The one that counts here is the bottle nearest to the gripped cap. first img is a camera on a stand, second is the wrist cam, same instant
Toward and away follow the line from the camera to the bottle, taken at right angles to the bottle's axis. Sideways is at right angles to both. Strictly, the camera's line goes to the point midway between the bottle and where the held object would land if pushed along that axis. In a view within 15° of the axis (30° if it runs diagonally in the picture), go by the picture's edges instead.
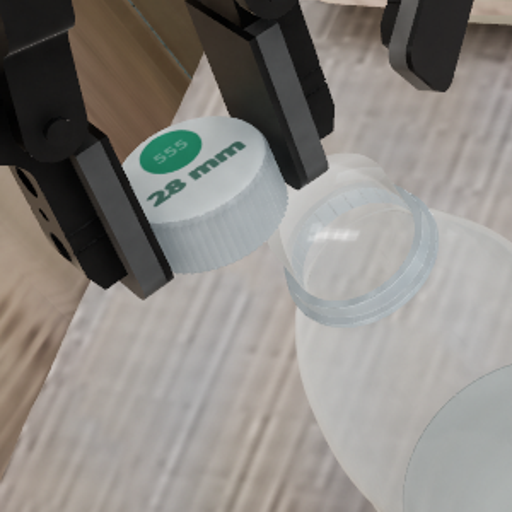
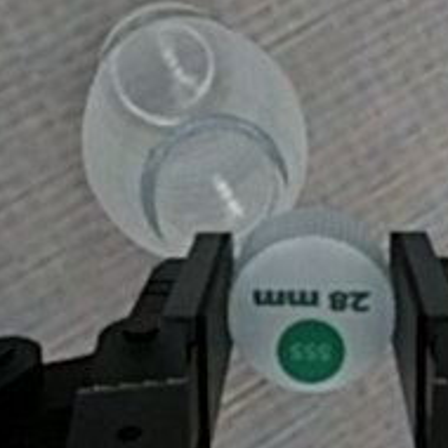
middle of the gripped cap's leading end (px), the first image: (211, 217)
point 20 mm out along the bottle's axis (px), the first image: (281, 147)
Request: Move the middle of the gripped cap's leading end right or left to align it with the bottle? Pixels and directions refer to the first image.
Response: right
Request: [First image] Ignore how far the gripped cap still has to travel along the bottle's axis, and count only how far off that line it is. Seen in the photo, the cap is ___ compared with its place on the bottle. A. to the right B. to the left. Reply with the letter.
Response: B
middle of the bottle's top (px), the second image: (224, 208)
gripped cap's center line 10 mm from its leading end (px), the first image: (194, 178)
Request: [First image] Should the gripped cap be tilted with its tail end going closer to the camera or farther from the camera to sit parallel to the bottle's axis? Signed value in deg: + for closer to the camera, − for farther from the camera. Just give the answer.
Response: 6
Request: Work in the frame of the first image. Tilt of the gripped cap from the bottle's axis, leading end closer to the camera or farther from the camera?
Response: closer
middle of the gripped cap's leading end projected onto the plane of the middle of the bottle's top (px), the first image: (224, 233)
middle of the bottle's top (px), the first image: (326, 208)
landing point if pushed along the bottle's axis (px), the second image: (304, 272)
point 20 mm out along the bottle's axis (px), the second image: (238, 239)
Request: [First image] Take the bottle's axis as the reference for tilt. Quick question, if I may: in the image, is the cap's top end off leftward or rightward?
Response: It is off 12° rightward.
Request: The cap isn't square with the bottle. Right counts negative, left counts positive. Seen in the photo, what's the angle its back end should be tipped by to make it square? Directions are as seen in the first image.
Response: 12°
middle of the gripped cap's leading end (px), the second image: (311, 283)
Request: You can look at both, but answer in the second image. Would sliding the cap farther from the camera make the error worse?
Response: Yes
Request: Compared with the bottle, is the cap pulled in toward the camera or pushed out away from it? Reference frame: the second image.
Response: Pushed out
